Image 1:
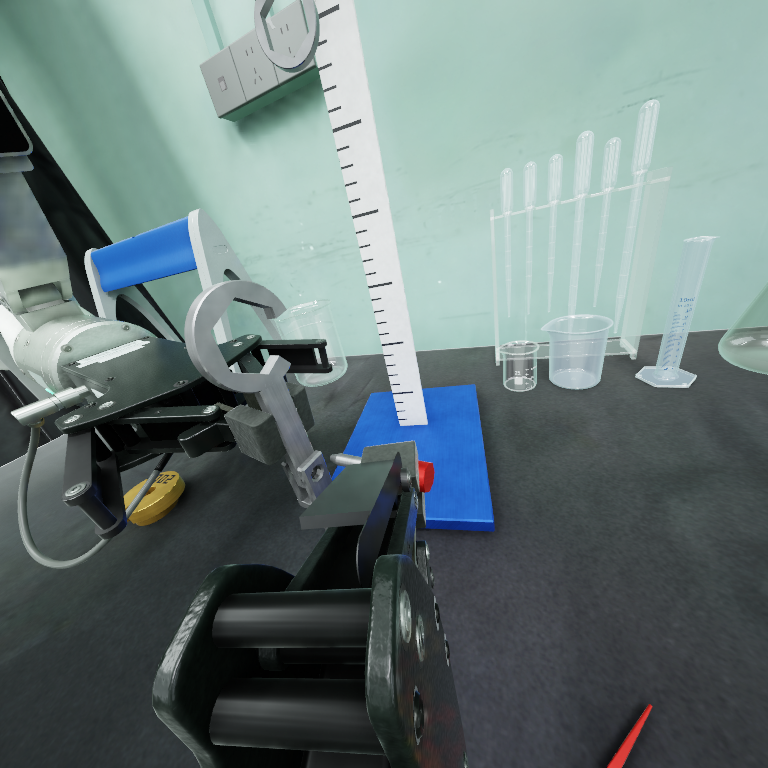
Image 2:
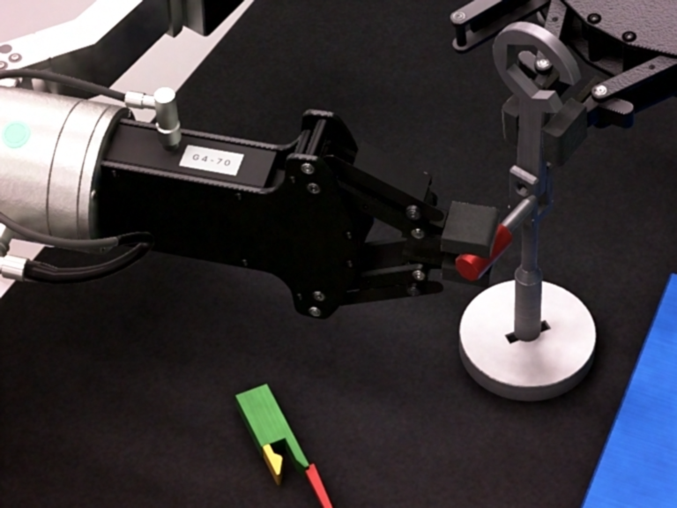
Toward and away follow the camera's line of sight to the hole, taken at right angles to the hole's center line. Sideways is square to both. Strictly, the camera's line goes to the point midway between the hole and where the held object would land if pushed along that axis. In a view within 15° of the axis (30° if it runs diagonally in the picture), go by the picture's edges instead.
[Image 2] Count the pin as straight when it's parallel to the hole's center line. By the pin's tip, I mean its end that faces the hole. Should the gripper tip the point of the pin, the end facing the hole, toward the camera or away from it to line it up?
Toward the camera

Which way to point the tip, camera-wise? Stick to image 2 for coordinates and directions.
Toward the camera.

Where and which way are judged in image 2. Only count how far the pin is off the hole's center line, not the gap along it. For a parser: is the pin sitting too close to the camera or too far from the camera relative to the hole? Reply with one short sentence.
It is too close to the camera.

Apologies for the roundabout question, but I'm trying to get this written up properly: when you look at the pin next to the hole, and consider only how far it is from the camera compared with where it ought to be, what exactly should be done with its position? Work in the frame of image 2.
Move it farther from the camera

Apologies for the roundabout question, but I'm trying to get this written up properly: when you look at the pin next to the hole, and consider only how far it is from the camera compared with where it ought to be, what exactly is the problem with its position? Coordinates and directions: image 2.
It's too close to the camera

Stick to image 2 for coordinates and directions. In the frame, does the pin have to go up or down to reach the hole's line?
It has to go up in the frame.
